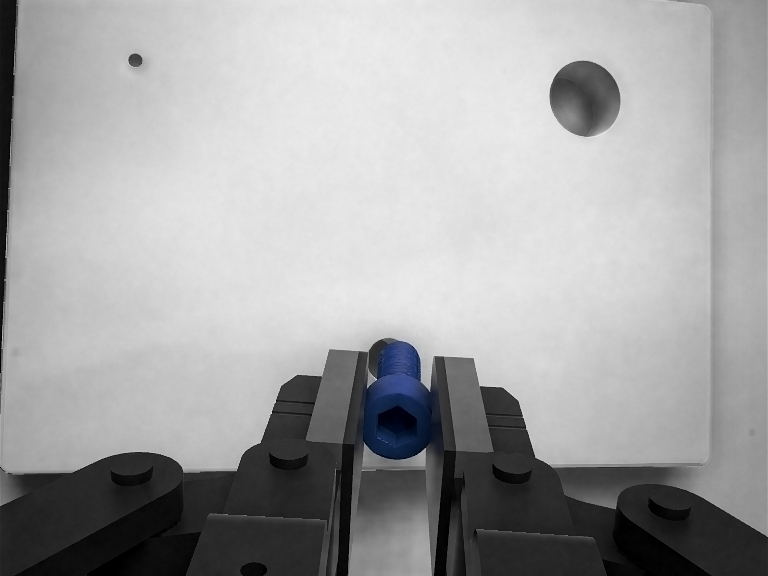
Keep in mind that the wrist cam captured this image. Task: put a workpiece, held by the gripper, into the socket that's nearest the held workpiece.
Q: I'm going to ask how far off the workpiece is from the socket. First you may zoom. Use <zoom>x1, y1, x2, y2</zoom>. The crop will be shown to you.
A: <zoom>340, 300, 500, 460</zoom>
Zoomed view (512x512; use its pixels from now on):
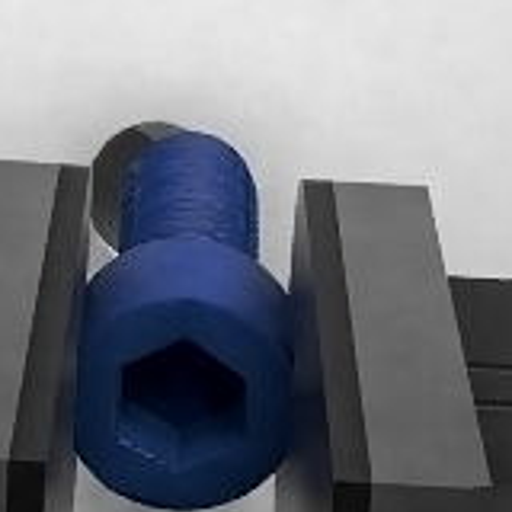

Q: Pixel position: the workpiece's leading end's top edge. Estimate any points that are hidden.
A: x=190, y=131

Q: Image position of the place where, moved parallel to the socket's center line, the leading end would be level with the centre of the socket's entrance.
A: x=155, y=188

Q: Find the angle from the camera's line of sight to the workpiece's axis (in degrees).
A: 24 degrees

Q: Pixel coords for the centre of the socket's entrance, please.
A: x=154, y=193

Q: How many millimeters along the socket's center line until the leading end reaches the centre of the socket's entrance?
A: Hard to tell from nearly end-on: about 0 to 14 mm. A look from the side would help.

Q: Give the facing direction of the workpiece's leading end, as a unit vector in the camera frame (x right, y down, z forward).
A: [0.03, -0.32, 0.95]

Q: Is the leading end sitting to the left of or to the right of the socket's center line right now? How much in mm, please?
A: 0 mm

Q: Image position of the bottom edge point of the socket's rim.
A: x=154, y=263

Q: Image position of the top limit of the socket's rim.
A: x=154, y=124

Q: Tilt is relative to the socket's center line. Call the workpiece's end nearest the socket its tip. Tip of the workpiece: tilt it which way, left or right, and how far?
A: 14° to the left

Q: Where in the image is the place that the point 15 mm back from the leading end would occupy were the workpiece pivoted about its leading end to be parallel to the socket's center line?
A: x=254, y=202

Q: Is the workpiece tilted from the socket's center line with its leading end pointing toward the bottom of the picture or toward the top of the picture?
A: up

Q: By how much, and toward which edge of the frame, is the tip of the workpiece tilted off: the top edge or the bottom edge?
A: 22° toward the top edge

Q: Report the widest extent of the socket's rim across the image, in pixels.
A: 139 px

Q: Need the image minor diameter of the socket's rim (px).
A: 133 px

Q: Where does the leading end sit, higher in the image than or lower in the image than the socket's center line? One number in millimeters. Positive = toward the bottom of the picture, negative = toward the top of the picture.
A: 0

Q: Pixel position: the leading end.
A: x=190, y=193
